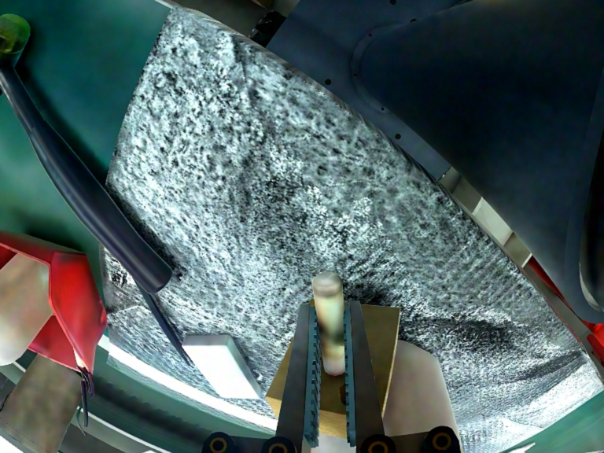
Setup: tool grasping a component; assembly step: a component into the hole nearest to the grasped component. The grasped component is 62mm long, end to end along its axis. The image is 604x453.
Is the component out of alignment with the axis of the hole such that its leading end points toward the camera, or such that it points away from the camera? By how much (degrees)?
Toward, 4°
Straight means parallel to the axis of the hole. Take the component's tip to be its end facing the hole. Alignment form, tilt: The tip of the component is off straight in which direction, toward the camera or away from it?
The tip is off straight by 4° toward the camera.
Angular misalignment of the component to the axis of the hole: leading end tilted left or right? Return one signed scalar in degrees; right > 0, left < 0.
-1
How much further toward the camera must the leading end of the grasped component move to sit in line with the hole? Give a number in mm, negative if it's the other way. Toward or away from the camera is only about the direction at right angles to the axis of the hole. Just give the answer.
17.2
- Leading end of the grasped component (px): (335, 367)
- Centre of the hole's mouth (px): (352, 393)
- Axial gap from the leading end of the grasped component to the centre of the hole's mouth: 0.4 mm
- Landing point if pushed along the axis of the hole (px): (335, 368)
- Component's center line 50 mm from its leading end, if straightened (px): (326, 305)
